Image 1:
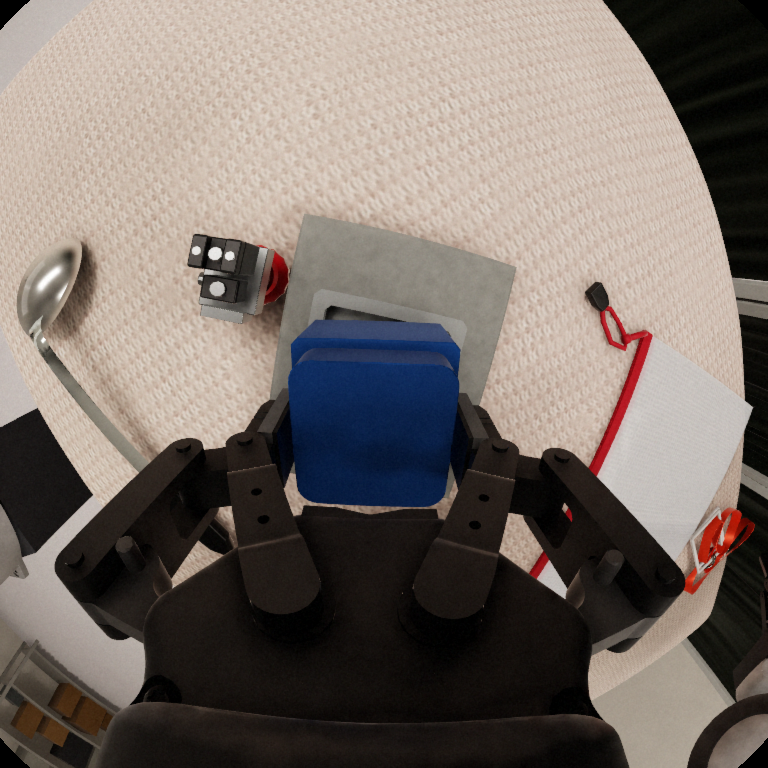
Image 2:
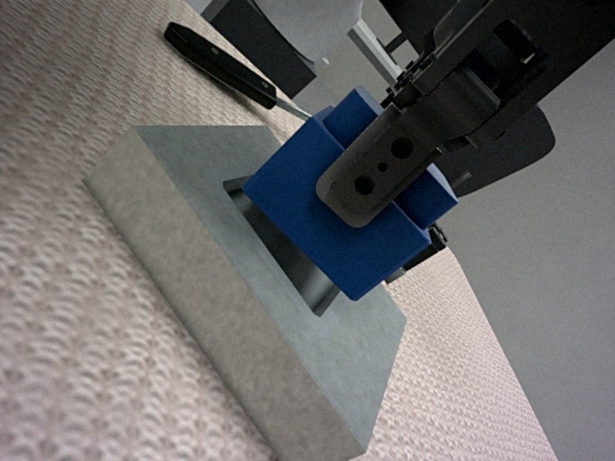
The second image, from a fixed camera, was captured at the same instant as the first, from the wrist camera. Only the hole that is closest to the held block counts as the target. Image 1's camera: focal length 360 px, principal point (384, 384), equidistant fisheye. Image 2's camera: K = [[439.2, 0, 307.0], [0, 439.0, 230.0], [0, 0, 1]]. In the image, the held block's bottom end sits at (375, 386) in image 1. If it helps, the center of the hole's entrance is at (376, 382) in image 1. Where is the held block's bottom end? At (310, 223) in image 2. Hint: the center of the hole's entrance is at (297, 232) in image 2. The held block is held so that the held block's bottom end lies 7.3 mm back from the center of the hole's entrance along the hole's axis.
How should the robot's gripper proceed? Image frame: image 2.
Tilt the held block's rear end 5 degrees down in the image and 3 degrees towards the camera, pivoting on its leading end. Twist it 11 degrees clockwise, as seen from its rear end. Then guide it straight in.
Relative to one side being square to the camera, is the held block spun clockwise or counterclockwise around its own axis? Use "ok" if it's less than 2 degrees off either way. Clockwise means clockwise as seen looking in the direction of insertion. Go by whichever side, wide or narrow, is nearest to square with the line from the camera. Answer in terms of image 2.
Counterclockwise
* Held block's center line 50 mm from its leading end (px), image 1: (372, 438)
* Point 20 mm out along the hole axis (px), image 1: (378, 395)
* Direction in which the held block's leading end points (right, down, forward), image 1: [0.00, -0.35, 0.94]
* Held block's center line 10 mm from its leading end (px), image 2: (327, 208)
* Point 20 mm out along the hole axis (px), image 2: (332, 206)
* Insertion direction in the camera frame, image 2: [-0.74, 0.54, 0.40]
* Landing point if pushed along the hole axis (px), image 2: (298, 232)
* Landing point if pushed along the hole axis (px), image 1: (375, 381)
